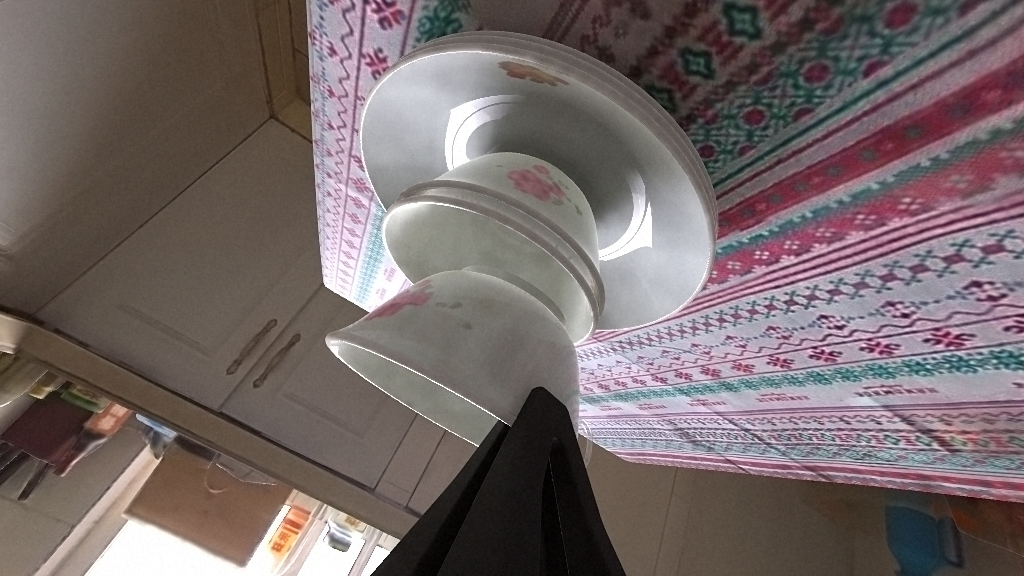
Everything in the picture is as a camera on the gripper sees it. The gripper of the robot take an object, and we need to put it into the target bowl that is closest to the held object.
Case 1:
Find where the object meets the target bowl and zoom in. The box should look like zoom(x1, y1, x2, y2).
zoom(290, 10, 740, 460)
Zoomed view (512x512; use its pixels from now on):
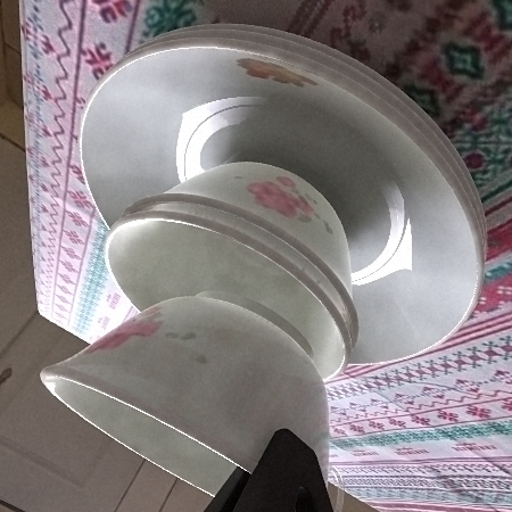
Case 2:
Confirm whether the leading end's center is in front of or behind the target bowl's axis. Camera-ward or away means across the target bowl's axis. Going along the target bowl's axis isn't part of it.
in front
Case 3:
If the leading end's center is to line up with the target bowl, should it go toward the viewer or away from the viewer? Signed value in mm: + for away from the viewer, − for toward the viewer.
5.3
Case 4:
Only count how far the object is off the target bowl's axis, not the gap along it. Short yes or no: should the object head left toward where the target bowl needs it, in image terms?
Yes
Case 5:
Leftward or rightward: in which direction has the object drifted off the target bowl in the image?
Rightward
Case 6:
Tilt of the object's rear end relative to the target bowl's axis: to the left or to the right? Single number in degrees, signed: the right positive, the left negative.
-2
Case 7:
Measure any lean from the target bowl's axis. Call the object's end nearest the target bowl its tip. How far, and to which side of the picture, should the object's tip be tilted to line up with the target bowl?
2° to the left
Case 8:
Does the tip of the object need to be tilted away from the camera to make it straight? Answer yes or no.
yes
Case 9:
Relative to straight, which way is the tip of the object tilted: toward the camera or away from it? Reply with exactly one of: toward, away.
toward
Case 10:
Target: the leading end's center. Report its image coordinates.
(250,335)
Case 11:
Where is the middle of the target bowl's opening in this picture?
(220,315)
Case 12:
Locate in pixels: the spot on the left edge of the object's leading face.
(191,301)
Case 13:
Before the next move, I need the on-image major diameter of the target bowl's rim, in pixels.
256 px
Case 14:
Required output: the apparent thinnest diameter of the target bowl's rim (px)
116 px
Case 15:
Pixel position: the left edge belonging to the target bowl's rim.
(108,257)
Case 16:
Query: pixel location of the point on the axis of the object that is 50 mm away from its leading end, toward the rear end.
(186,450)
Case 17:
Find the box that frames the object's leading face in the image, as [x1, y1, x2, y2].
[191, 290, 313, 373]
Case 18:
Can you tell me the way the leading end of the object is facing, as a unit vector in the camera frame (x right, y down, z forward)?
[0.44, -0.78, 0.45]
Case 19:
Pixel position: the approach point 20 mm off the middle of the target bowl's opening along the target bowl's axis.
(198,356)
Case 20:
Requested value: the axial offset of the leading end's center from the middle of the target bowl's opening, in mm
4.1 mm
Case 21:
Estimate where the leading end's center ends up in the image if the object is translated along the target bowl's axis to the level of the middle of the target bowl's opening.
(254,326)
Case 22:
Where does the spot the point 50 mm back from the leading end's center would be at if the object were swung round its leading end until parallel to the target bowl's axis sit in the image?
(192,453)
